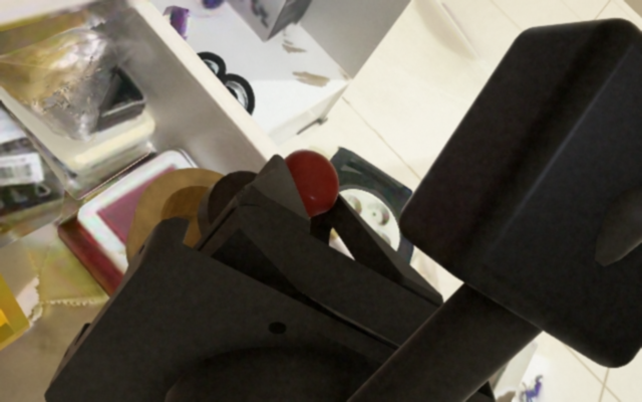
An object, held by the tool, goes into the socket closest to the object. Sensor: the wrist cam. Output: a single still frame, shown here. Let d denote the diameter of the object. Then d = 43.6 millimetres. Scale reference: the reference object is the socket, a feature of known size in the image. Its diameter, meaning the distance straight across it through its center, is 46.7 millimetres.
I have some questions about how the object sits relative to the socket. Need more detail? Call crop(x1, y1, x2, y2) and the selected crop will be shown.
crop(80, 52, 430, 402)
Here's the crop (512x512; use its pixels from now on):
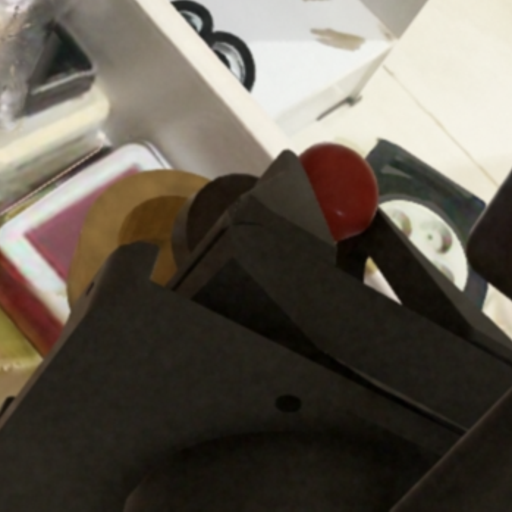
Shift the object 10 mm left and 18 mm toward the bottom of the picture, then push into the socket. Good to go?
Not yet. That move goes the wrong way. Tilt the object's upper end 10 degrees left and 10 degrees toward the top of the picture, pivoting on its lower end. Shift the object 10 mm left and 18 mm toward the top of the picture. Then guide it straight in.
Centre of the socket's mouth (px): (179, 247)
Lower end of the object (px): (231, 247)
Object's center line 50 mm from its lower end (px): (310, 203)
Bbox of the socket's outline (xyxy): [117, 195, 237, 304]
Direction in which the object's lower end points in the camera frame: [-0.58, 0.28, 0.77]
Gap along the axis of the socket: 40 mm
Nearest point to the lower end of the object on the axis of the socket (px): (208, 196)
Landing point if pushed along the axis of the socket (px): (199, 294)
